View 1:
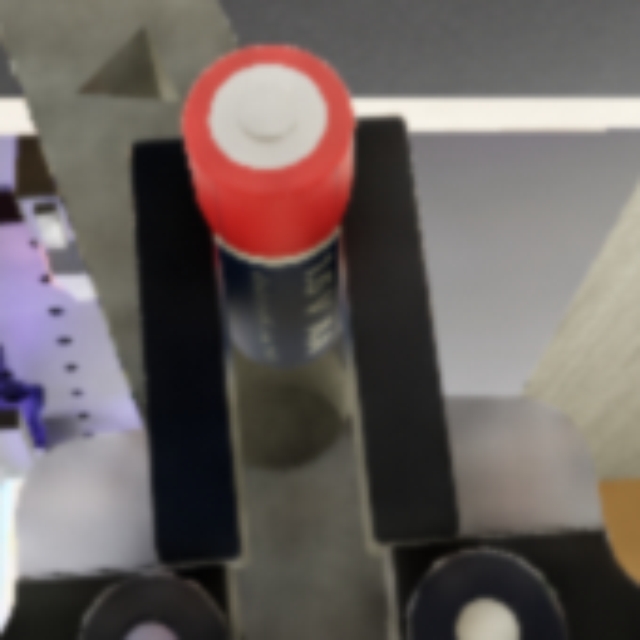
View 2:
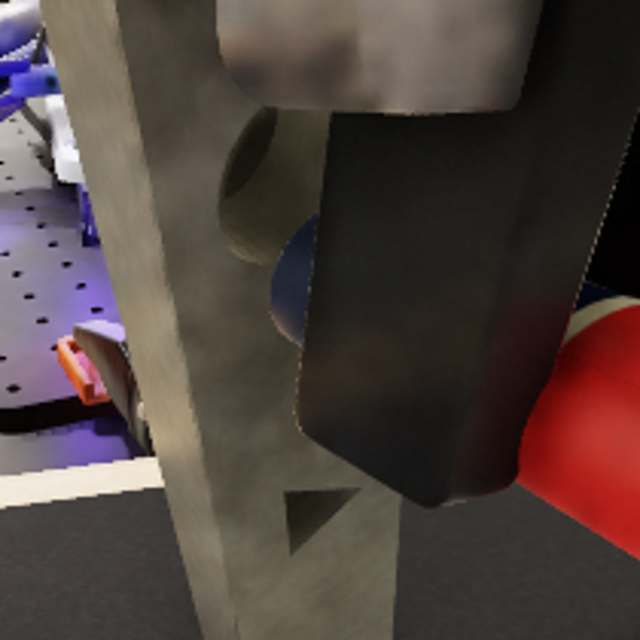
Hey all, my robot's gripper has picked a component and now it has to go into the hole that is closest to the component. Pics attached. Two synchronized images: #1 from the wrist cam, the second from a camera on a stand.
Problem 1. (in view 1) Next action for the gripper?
Swing the component's back end 6.2° away from the camera, pivoting on its leading end. Move the component 2 mm left and 5 mm toward the camera. Then slide it straight in.
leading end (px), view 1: (284, 311)
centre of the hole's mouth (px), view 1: (275, 395)
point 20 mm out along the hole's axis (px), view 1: (266, 329)
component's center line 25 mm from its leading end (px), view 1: (277, 230)
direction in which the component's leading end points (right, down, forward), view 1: [0.06, 0.48, 0.87]
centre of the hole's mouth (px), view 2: (292, 177)
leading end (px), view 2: (324, 273)
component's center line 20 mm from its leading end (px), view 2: (449, 334)
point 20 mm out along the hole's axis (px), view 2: (399, 242)
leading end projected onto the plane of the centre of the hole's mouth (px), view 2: (266, 231)
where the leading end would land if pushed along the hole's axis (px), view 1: (288, 353)
